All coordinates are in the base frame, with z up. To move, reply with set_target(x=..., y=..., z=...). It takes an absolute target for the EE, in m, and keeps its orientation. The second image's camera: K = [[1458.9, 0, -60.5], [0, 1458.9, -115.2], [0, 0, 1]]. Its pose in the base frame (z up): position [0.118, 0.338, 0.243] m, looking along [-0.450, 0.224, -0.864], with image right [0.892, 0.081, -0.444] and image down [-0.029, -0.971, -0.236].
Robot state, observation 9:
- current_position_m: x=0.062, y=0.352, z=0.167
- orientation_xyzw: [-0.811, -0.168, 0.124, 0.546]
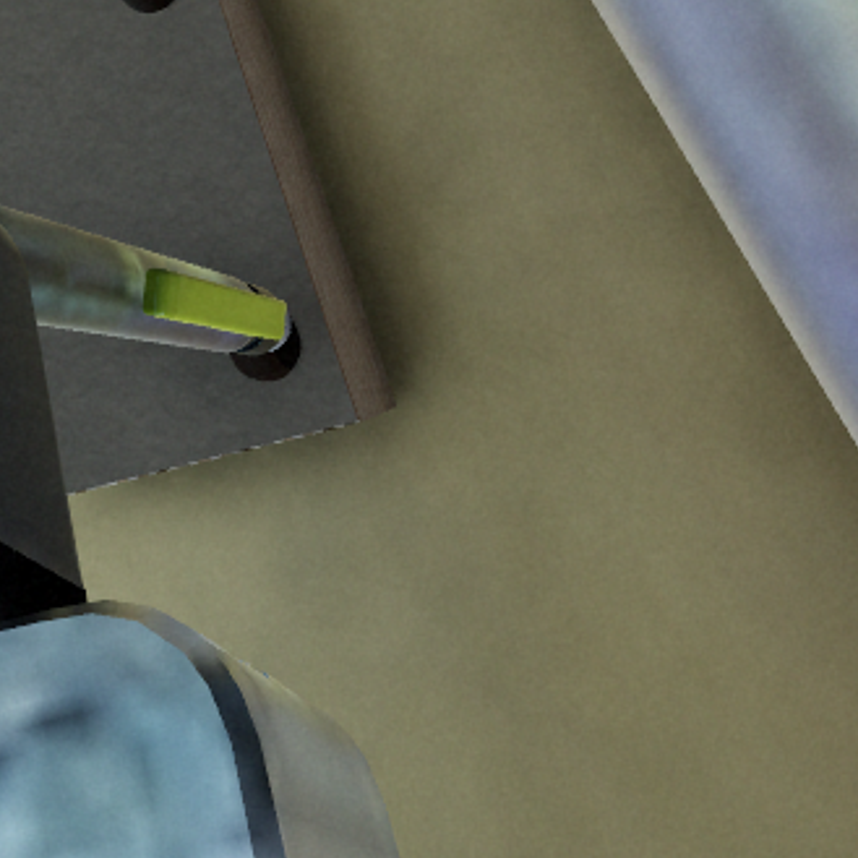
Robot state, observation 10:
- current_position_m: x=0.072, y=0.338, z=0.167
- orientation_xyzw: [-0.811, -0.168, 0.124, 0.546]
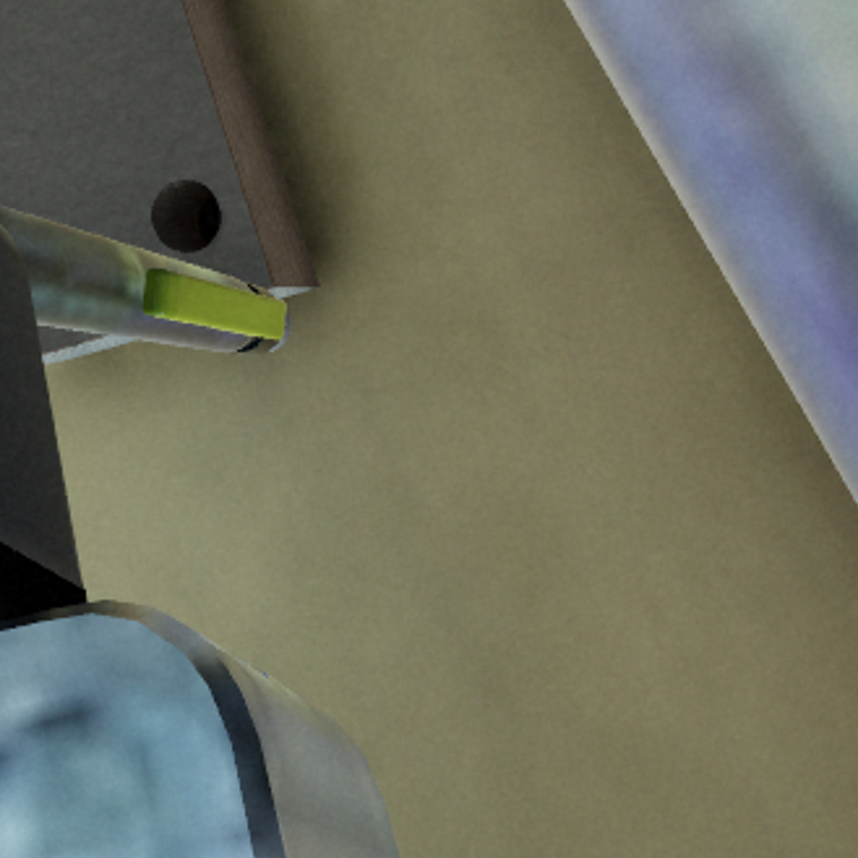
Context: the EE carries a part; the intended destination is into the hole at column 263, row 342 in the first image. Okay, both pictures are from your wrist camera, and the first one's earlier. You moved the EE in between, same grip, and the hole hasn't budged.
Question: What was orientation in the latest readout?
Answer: [-0.811, -0.168, 0.124, 0.546]
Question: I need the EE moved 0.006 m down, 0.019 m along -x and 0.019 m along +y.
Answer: set_target(x=0.053, y=0.357, z=0.161)
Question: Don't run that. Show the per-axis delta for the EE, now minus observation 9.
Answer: x=0.010, y=-0.014, z=0.000
